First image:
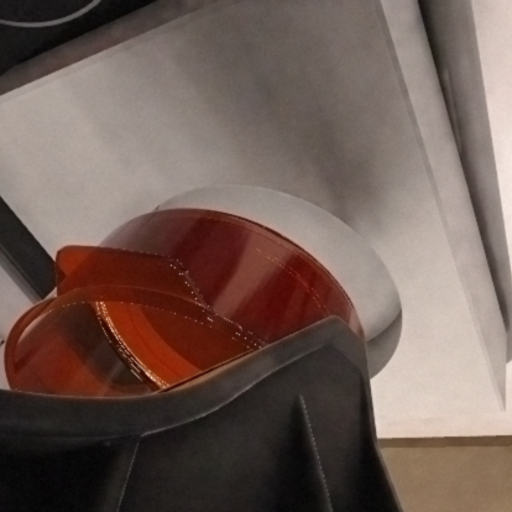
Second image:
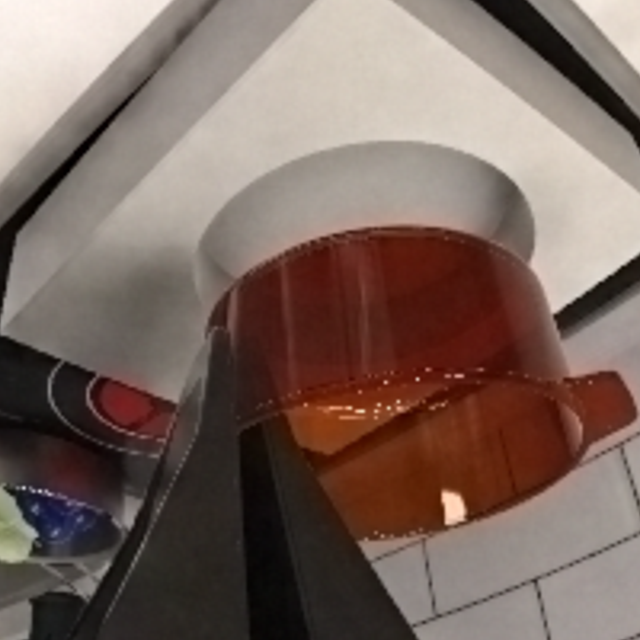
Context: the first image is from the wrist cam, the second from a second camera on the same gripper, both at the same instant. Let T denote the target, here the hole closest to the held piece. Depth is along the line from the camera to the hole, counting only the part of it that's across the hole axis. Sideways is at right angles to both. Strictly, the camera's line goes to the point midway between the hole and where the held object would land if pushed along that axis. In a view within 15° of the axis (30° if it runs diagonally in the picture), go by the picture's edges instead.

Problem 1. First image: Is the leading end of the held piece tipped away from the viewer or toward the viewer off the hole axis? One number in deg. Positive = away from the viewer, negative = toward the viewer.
1.6

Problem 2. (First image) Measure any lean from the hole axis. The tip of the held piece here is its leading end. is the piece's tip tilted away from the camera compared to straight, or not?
yes

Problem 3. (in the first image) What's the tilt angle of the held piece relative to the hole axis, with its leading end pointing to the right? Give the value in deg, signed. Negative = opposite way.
2.5
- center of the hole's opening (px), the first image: [262, 308]
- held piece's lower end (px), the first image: [229, 329]
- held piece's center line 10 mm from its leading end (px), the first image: [216, 353]
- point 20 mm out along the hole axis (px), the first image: [242, 357]
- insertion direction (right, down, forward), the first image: [0.21, -0.72, 0.66]
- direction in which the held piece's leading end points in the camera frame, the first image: [0.24, -0.69, 0.69]
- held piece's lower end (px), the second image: [375, 327]
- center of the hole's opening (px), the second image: [368, 270]
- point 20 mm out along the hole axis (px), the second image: [379, 338]
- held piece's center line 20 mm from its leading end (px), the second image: [385, 401]
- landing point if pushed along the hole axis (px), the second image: [368, 287]
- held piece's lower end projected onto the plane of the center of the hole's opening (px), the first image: [242, 300]
